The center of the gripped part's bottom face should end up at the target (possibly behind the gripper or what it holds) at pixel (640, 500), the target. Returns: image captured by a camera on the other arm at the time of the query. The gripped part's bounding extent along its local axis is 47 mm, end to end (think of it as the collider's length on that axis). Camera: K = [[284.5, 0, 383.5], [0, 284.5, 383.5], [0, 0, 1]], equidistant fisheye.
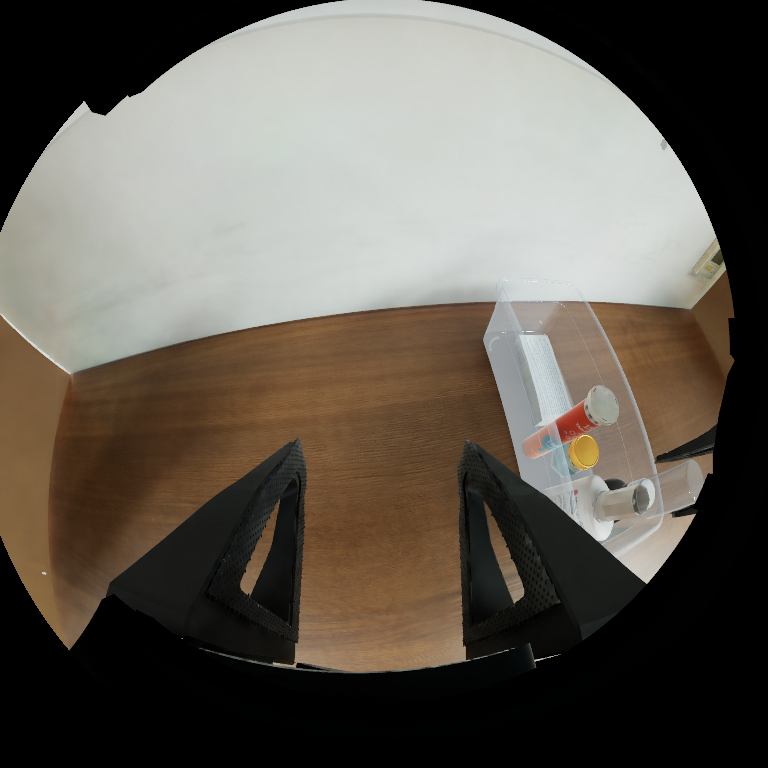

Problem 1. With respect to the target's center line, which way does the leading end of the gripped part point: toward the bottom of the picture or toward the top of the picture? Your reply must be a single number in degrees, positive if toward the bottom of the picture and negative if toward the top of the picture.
5

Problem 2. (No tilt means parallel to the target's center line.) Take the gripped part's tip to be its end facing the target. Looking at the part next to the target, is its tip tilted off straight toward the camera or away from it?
Its tip is tilted off toward the camera.

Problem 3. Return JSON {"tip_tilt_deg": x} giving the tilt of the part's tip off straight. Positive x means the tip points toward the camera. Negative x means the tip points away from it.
{"tip_tilt_deg": 3}

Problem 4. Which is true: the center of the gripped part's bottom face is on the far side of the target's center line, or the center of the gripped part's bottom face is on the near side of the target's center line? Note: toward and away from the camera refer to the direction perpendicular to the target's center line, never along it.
far side

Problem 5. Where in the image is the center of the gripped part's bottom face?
(647, 498)

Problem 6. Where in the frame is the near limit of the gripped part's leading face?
(636, 501)

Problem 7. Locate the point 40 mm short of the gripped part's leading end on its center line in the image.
(688, 482)

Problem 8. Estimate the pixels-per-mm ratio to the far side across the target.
0.8

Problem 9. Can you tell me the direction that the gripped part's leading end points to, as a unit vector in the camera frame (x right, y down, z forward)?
[-0.08, 0.51, 0.85]

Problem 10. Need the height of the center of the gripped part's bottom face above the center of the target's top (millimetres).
6 mm

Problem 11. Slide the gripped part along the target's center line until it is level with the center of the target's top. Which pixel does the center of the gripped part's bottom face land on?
(642, 499)
